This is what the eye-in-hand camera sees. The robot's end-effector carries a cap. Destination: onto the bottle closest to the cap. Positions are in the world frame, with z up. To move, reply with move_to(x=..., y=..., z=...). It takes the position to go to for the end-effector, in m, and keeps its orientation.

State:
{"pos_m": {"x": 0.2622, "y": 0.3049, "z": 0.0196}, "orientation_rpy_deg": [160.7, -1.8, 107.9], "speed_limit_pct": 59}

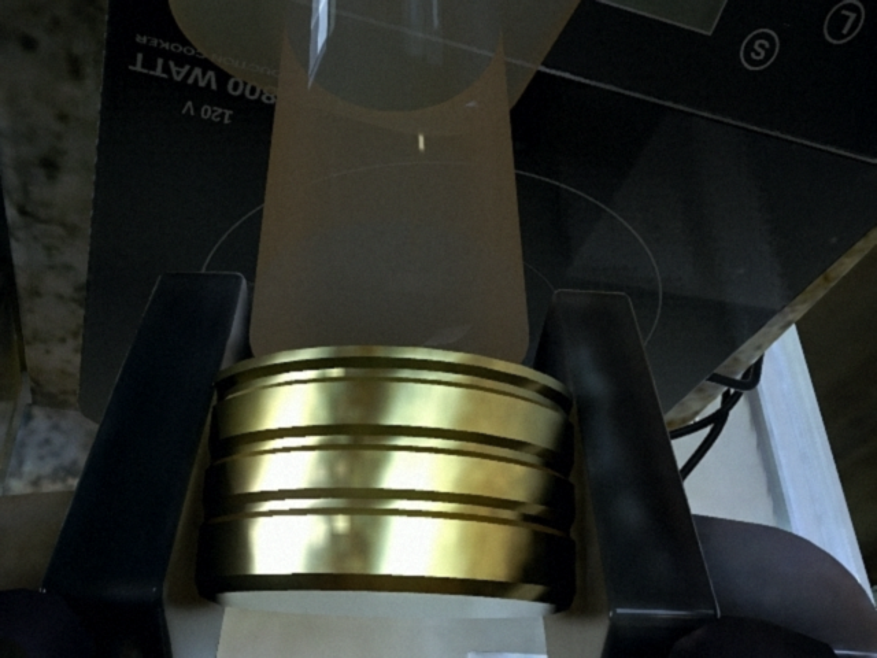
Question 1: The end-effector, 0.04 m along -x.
move_to(x=0.2222, y=0.3049, z=0.0196)

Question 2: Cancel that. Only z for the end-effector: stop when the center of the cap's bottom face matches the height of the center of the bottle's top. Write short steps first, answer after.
Now at {"x": 0.2622, "y": 0.3049, "z": 0.0196}
Move by {"x": 0.0000, "y": 0.0000, "z": -0.0063}
x: 0.2622 + 0.0000 = 0.2622
y: 0.3049 + 0.0000 = 0.3049
z: 0.0196 - 0.0063 = 0.0133
So: move_to(x=0.2622, y=0.3049, z=0.0133)
